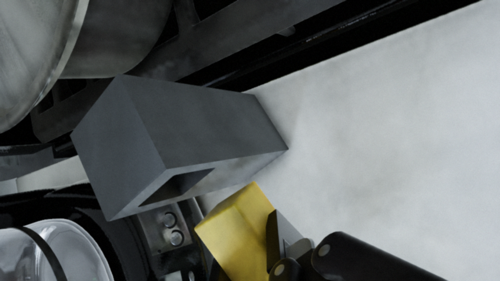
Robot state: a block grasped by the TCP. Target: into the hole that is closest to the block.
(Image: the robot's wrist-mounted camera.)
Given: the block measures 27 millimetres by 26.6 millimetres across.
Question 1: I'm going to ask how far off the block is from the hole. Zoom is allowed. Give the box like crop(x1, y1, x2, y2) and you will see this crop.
crop(90, 31, 340, 281)
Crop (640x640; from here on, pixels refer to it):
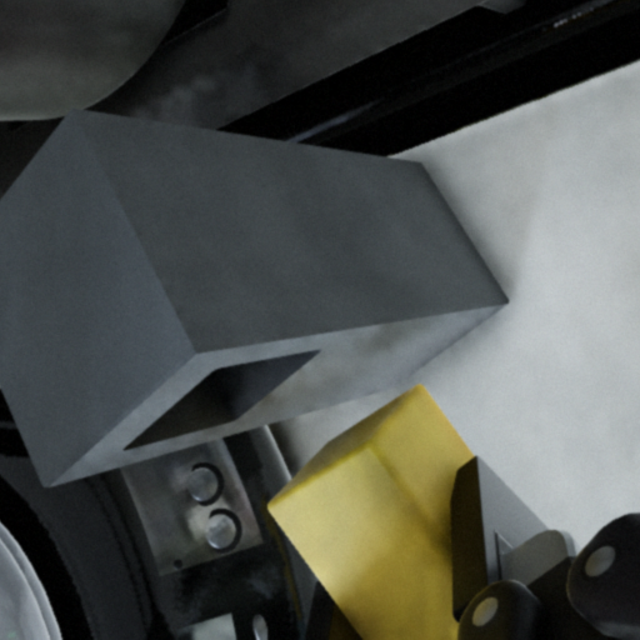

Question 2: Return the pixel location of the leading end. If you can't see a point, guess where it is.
(345, 440)

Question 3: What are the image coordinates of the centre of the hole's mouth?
(226, 398)

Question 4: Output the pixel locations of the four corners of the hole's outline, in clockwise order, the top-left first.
(120, 451), (215, 368), (324, 348), (235, 421)

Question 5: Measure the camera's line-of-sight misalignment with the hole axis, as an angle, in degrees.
76°

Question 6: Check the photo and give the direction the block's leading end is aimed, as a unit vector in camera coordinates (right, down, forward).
[-0.59, -0.81, -0.01]

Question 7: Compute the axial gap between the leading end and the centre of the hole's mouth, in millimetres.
15.4 mm

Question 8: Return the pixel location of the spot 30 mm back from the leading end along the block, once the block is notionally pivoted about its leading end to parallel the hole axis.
(427, 590)

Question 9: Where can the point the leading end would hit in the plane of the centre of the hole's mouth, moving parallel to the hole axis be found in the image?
(307, 369)

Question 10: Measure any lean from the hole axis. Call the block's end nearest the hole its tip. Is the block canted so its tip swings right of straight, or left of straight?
Left

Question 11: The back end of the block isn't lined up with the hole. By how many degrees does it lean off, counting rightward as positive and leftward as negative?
+8°

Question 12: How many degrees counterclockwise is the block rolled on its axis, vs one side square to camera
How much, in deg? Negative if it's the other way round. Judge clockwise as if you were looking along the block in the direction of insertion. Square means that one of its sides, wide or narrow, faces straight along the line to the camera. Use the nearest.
35

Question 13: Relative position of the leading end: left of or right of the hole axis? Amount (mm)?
right, 15.1 mm

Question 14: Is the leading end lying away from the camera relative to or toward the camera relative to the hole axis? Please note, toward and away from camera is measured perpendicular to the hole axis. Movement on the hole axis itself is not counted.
away

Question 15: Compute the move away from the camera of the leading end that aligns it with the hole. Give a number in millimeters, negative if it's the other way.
-10.0

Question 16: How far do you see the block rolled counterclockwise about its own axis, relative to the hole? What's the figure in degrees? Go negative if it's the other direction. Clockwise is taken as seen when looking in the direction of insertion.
-3

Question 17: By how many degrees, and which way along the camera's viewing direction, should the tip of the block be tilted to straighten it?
14° away from the camera

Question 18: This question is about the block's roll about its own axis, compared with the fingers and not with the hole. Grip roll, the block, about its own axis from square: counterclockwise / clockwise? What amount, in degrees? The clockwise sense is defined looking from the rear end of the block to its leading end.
counterclockwise, 12°
